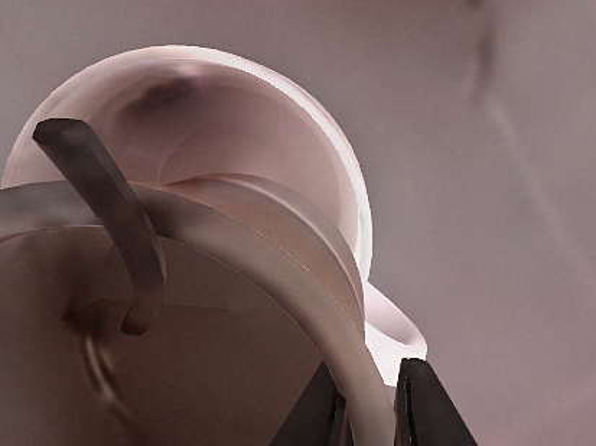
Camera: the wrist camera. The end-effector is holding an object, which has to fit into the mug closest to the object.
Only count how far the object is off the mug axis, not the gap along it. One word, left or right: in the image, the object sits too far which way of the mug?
right

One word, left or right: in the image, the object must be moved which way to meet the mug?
left

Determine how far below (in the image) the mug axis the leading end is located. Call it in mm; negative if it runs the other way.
16.9

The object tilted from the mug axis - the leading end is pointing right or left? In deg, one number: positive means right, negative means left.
-1

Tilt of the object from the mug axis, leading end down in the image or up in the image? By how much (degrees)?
down, 4°

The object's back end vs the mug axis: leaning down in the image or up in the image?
up

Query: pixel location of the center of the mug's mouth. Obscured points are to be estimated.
(182, 238)

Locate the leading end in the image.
(229, 306)

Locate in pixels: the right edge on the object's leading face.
(364, 307)

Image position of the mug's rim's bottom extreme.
(190, 405)

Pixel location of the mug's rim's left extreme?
(5, 237)

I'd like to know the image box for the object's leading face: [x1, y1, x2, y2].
[96, 173, 363, 434]

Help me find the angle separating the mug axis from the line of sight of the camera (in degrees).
23°

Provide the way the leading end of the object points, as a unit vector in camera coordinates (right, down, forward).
[0.01, -0.08, 1.00]

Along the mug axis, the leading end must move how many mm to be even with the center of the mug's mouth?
5.5 mm

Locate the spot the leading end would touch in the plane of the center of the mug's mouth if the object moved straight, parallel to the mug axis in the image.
(234, 299)

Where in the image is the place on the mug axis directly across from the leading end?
(176, 244)
